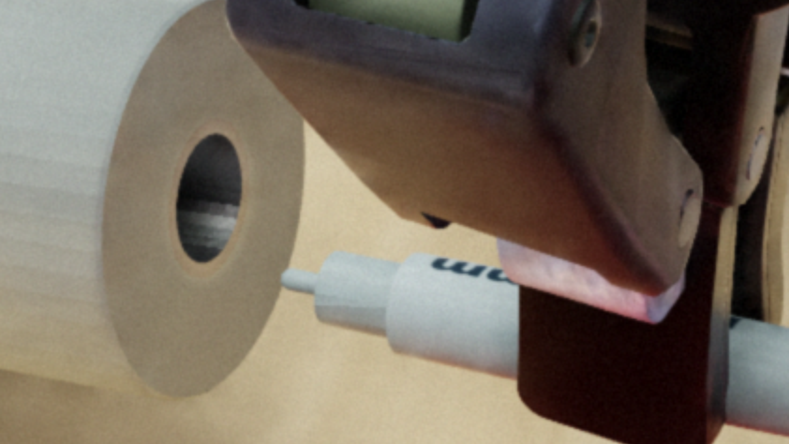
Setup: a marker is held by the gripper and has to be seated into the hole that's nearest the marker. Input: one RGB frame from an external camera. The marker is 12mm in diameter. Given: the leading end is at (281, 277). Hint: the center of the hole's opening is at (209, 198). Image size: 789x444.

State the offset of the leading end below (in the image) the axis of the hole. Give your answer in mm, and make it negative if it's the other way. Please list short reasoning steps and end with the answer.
Leading end at (281, 277), hole at (209, 198)
Gap along the axis ≈ 13.2 mm
Pushed straight in, it lands at (184, 261)
Its miss has a component of 66.5 px down in the image
Scale that way ≈ 8.35 px/mm
Offset = 66.5 / 8.35 = 8.0 mm
Final answer: 8.0

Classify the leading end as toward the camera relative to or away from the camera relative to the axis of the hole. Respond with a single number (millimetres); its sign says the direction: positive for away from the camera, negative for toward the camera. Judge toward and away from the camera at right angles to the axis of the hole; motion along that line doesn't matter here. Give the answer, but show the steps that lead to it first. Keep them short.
Leading end at (281, 277), hole at (209, 198)
Gap along the axis ≈ 13.2 mm
Pushed straight in, it lands at (184, 261)
Its miss has a component of 14.9 px toward the camera
Scale that way ≈ 4.08 px/mm
Offset = 14.9 / 4.08 = 3.7 mm
Final answer: -3.7

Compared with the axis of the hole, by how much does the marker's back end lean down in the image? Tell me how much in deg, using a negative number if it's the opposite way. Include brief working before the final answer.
Leading end at (281, 277)
50 mm back along its center line: (685, 361)
If it were straight, that would be at (687, 342)
The difference has a component of 19.0 px down in the image
At about 9.24 px/mm, that's 19.0 / 9.24 = 2.1 mm
Its back end leans asin(2.1 / 50) = 2° that way, so its leading end points up in the image
Final answer: 2

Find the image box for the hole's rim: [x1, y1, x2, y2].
[176, 134, 241, 263]

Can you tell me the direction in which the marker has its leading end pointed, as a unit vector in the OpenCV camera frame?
[-0.86, -0.17, 0.48]
